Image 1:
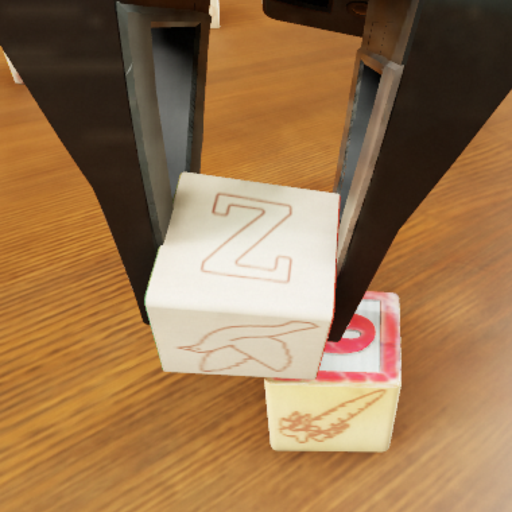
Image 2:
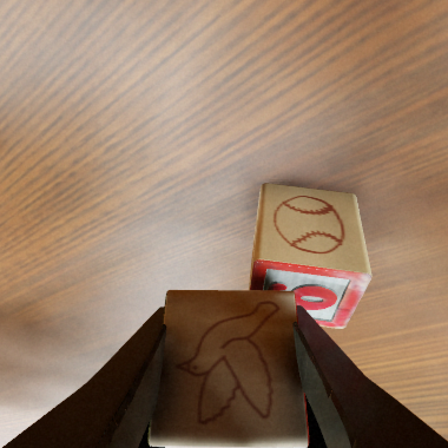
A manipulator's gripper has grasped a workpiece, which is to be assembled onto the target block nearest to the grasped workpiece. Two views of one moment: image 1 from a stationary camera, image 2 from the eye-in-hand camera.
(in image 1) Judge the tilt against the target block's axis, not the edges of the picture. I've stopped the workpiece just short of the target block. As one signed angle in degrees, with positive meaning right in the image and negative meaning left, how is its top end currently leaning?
5°
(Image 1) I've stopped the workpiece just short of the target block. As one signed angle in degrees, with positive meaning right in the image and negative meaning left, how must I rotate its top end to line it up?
-5°
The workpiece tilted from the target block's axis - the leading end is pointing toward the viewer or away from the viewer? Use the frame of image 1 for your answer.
Away
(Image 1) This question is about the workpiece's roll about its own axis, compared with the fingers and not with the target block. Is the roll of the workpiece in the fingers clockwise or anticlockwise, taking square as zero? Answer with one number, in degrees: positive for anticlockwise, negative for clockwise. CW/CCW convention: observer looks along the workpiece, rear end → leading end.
0
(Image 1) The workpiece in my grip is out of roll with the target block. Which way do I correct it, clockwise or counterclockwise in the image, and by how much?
Clockwise, by 2°.
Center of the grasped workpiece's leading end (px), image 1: [251, 316]
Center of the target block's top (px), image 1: [337, 332]
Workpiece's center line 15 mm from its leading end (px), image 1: [252, 280]
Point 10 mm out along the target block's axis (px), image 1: [339, 304]
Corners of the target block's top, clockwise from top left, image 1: [281, 284], [399, 291], [402, 387], [261, 383]
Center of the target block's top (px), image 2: [303, 298]
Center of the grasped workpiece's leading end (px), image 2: [231, 306]
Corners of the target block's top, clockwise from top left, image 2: [253, 259], [375, 275], [345, 330], [245, 316]
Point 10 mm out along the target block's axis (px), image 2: [304, 334]
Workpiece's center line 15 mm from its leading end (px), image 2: [230, 370]
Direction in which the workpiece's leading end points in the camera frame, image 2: [0.01, -0.79, 0.61]
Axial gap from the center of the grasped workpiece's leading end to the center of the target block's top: 5.1 mm
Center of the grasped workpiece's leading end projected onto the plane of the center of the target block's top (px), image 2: [233, 289]
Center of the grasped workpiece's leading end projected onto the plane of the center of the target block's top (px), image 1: [253, 331]
